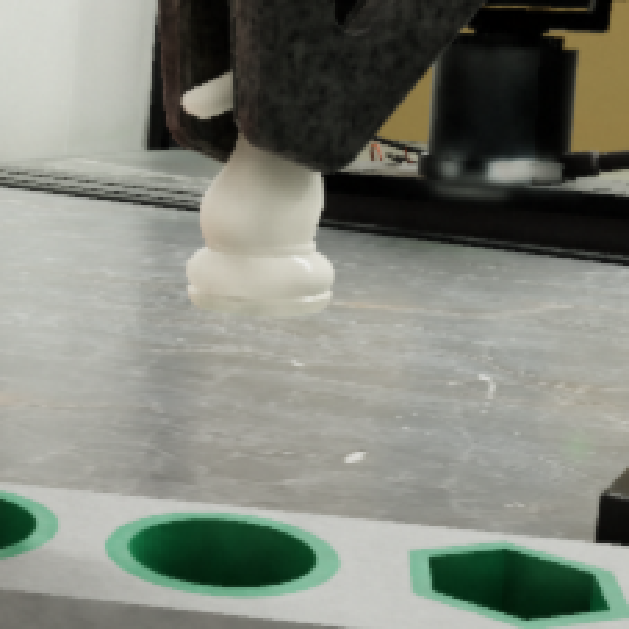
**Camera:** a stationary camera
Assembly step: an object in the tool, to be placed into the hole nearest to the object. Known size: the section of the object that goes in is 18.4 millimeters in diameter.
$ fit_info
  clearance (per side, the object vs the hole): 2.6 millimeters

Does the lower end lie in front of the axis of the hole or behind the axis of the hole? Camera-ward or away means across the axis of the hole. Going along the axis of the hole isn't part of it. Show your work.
Lower end at (258, 304), hole at (222, 551)
Gap along the axis ≈ 30.7 mm
Pushed straight in, it lands at (242, 537)
Its miss has a component of 14.8 px away from the viewer
Scale that way ≈ 2.76 px/mm
Offset = 14.8 / 2.76 = 5.4 mm
Answer: Behind
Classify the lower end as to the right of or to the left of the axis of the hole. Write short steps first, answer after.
Lower end at (258, 304), hole at (222, 551)
Gap along the axis ≈ 30.7 mm
Pushed straight in, it lands at (242, 537)
Its miss has a component of 19.1 px to the right
Scale that way ≈ 7.87 px/mm
Offset = 19.1 / 7.87 = 2.4 mm
Answer: Right
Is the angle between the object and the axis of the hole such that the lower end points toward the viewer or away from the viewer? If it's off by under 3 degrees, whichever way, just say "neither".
neither
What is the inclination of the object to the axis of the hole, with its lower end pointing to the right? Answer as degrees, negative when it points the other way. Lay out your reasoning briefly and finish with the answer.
Lower end at (258, 304)
10 mm back along its center line: (261, 225)
If it were straight, that would be at (264, 225)
The difference has a component of 2.4 px to the left
At about 8.06 px/mm, that's 2.4 / 8.06 = 0.3 mm
Its upper end leans asin(0.3 / 10) = 2° that way, so its lower end points to the right
Answer: 2
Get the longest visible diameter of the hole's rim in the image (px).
189 px
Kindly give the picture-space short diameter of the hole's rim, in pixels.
67 px
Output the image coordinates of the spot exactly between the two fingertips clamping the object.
(256, 136)
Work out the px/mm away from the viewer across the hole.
2.8
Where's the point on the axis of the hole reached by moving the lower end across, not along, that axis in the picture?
(238, 311)
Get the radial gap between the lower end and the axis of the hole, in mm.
5.9 mm
